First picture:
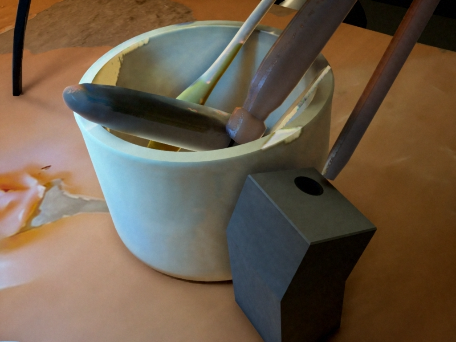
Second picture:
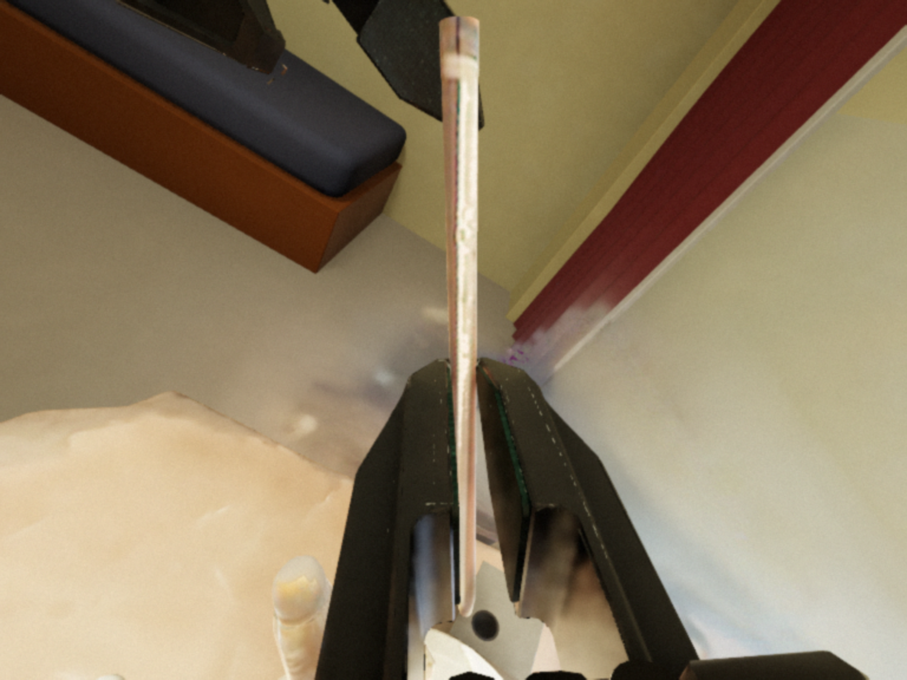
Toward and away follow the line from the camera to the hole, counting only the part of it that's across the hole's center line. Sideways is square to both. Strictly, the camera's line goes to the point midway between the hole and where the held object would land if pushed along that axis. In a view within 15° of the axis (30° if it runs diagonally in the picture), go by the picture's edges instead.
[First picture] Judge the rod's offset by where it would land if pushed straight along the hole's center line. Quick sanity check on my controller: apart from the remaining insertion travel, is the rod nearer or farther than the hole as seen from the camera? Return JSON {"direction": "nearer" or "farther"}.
{"direction": "farther"}

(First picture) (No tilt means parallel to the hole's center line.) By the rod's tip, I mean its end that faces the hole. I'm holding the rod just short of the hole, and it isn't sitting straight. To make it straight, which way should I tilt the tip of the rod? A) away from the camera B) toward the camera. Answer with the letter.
A

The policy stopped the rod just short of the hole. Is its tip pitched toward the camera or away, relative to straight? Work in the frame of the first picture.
Its tip is pitched toward the camera.

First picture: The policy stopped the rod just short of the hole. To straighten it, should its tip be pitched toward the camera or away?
Its tip should be pitched away from the camera.

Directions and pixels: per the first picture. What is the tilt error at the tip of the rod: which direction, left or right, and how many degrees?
Left, 3°

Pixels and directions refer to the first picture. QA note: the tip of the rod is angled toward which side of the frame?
Left

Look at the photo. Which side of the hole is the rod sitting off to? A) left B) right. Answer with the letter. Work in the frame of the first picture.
B

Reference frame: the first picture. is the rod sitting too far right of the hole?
yes
